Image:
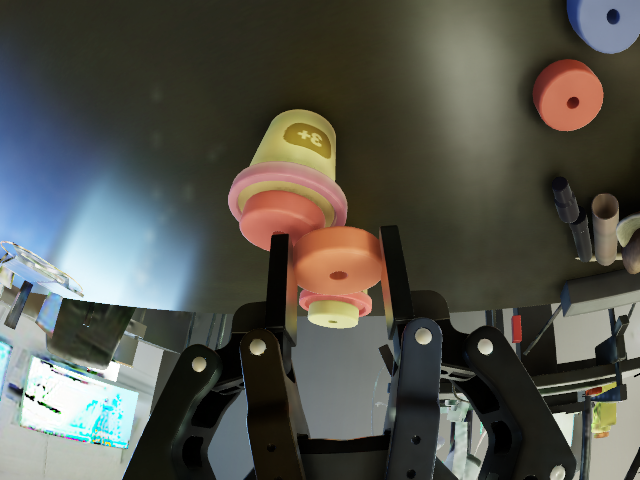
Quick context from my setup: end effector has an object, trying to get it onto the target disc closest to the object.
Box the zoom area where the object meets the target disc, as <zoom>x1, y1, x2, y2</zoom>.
<zoom>180, 40, 540, 400</zoom>
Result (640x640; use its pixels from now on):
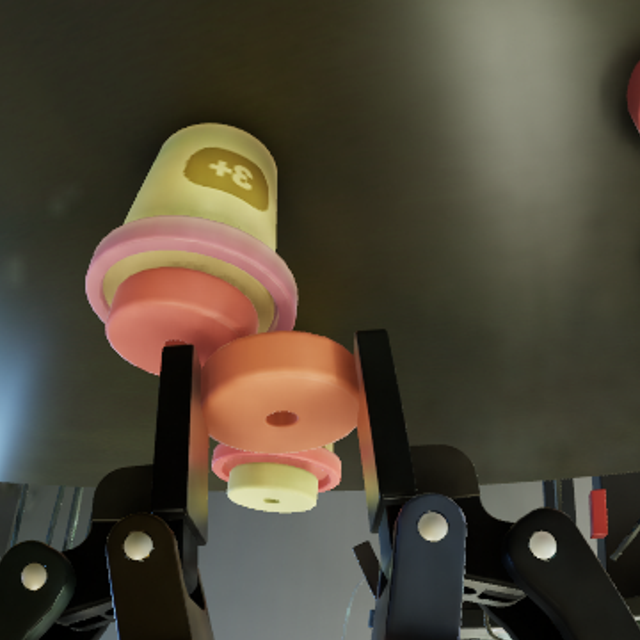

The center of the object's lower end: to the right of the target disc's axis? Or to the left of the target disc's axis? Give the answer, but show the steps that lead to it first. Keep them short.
Leading end at (279, 377), target disc at (177, 348)
Gap along the axis ≈ 6.0 mm
Pushed straight on, it lands at (282, 355)
Its miss has a component of 104.2 px right
Scale that way ≈ 4.21 px/mm
Offset = 104.2 / 4.21 = 24.8 mm
Answer: right

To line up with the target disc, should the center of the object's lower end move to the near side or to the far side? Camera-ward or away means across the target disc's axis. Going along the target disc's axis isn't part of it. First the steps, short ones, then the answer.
Leading end at (279, 377), target disc at (177, 348)
Gap along the axis ≈ 6.0 mm
Pushed straight on, it lands at (282, 355)
Its miss has a component of 10.4 px to the near side
Scale that way ≈ 2.09 px/mm
Offset = 10.4 / 2.09 = 5.0 mm
Answer: far side

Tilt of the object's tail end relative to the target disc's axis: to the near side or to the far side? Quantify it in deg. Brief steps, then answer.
Leading end at (279, 377)
10 mm back along its center line: (281, 416)
If it were straight, that would be at (275, 417)
The difference has a component of 2.1 px to the near side
At about 1.9 px/mm, that's 2.1 / 1.9 = 1.1 mm
Its tail end leans asin(1.1 / 10) = 6° that way, so its leading end points to the far side
Answer: 6° to the near side
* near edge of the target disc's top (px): (178, 305)
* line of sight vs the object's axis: 57°
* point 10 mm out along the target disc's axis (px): (170, 385)
